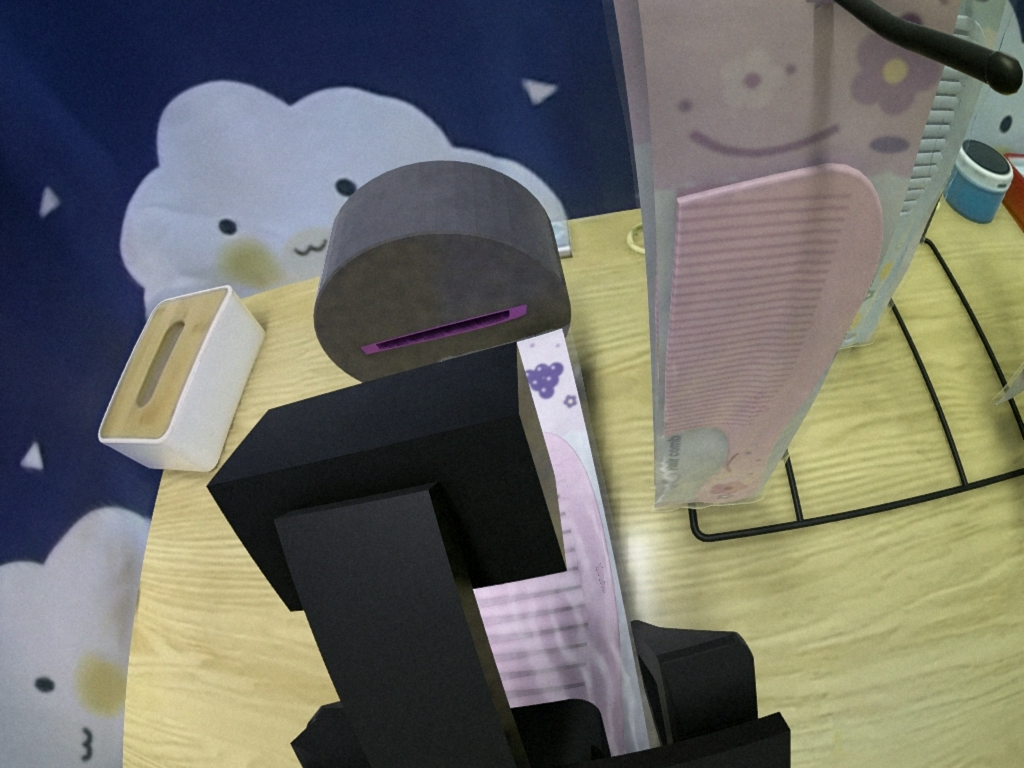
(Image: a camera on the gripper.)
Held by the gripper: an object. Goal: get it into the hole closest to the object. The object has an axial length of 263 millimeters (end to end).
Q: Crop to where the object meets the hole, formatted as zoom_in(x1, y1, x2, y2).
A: zoom_in(230, 150, 830, 750)
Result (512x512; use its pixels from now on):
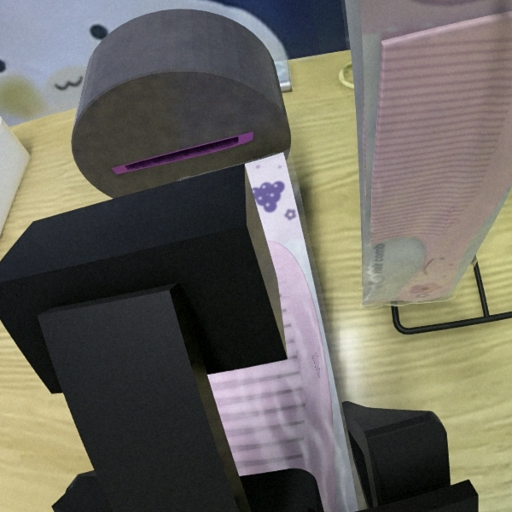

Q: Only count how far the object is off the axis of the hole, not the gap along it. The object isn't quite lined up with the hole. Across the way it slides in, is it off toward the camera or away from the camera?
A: toward

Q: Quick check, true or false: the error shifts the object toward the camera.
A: True

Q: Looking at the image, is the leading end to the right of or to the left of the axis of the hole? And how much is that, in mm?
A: right, 26.7 mm

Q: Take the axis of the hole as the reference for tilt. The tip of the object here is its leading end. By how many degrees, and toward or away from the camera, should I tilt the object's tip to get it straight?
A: 3 degrees, away from the camera.

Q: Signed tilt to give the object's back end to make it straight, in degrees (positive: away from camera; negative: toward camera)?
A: -3°

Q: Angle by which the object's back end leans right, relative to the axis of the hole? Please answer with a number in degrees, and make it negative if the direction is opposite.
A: 3

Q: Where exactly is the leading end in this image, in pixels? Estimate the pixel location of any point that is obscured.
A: [231, 164]

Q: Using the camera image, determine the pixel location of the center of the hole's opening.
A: [181, 155]

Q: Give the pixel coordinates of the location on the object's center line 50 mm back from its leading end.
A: [246, 249]

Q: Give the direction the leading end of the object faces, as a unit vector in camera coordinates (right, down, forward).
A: [-0.15, -0.85, 0.50]

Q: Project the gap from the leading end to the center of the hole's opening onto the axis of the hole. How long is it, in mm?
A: 10.1 mm

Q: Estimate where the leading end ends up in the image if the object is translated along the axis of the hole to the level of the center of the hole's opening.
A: [230, 149]

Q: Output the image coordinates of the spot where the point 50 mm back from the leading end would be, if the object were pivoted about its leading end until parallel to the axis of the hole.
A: [240, 248]
